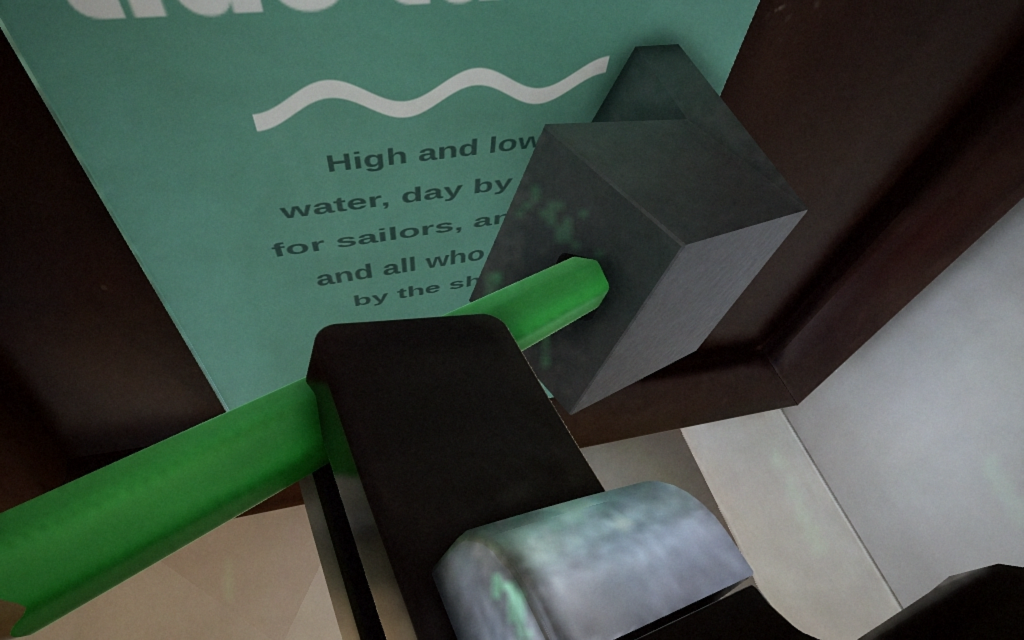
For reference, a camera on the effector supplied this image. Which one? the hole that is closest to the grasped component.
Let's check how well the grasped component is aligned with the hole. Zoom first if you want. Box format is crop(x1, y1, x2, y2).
crop(440, 110, 710, 380)
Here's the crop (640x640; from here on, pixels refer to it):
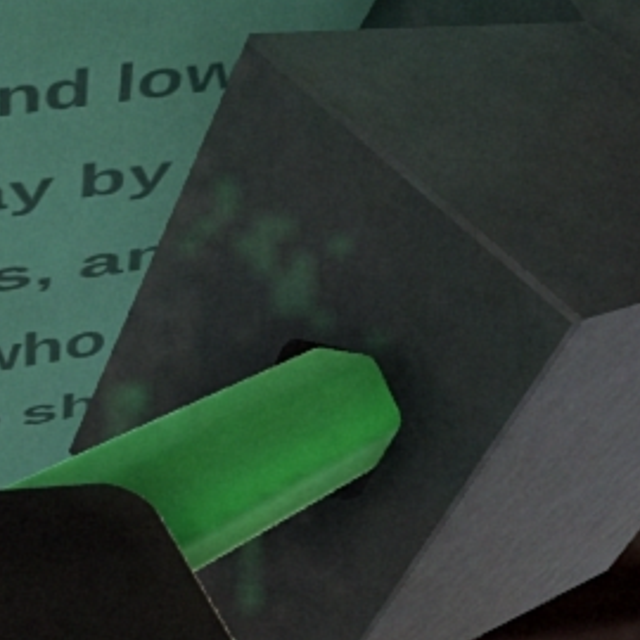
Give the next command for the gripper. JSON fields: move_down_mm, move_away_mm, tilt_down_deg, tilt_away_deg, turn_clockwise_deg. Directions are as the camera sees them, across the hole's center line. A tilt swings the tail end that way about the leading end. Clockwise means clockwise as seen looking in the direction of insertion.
{"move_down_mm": 0.3, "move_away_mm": 7.3, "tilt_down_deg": -6, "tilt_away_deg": 4, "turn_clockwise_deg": 0}
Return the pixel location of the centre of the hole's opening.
(321, 419)
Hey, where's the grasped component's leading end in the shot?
(345, 407)
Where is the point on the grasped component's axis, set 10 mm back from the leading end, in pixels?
(258, 452)
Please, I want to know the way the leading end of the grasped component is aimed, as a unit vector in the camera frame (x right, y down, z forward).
[0.62, -0.32, 0.71]
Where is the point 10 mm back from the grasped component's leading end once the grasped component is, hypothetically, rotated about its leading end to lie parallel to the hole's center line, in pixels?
(244, 438)
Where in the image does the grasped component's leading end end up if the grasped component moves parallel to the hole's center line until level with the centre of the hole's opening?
(395, 392)
